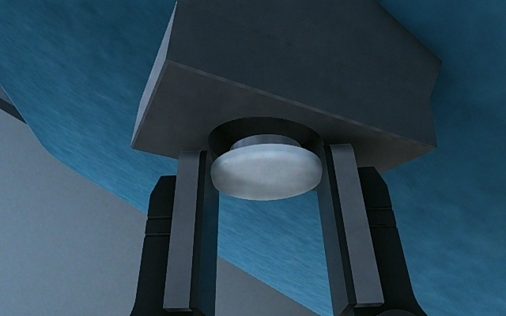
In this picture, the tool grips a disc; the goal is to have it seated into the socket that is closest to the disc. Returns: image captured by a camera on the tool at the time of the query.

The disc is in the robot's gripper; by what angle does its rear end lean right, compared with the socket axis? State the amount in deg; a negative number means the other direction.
+5.2
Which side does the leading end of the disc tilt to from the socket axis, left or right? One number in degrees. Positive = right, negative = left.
-5.2
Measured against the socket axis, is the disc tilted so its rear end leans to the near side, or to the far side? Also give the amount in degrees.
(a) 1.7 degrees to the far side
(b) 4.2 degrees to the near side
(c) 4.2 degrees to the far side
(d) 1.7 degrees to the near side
d
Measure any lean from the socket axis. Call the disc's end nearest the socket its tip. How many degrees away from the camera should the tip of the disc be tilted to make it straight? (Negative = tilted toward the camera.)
-1.7°
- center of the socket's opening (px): [265, 146]
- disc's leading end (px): [265, 152]
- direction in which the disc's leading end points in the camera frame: [-0.03, -0.90, 0.44]
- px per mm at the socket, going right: 3.7
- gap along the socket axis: 1.7 mm
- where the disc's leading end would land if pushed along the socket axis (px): [265, 146]
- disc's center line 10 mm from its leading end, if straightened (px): [263, 187]
